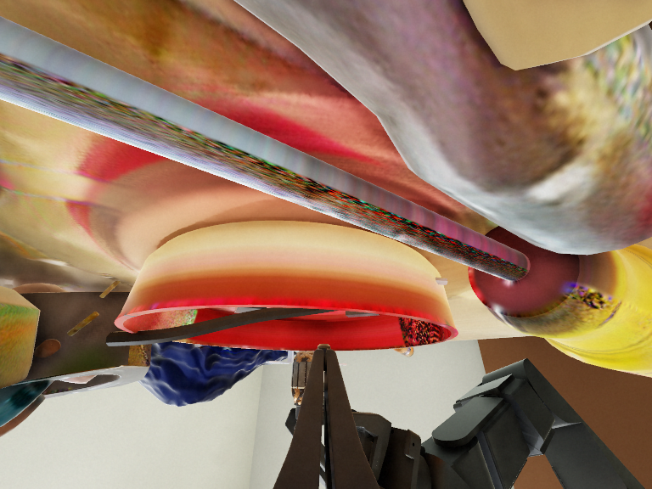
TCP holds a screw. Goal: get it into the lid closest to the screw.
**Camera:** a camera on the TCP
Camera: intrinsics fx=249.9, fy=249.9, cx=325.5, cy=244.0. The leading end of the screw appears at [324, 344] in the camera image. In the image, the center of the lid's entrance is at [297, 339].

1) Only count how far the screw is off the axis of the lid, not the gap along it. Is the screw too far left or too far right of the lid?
right
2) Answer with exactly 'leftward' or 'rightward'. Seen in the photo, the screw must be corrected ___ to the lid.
leftward
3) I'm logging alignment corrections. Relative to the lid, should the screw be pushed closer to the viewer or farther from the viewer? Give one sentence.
It should be pushed closer to the viewer.
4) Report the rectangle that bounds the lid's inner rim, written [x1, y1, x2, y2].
[125, 304, 449, 350]
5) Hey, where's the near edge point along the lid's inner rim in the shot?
[284, 304]
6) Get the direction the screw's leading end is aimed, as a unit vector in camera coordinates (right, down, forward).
[0.02, -0.86, 0.52]
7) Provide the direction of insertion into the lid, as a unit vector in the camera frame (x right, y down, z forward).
[0.01, -0.89, 0.46]
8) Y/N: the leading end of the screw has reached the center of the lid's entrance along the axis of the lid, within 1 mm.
yes
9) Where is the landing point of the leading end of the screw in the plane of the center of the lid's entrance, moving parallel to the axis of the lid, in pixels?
[324, 342]
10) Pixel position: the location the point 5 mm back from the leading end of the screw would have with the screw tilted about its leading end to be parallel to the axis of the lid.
[323, 357]
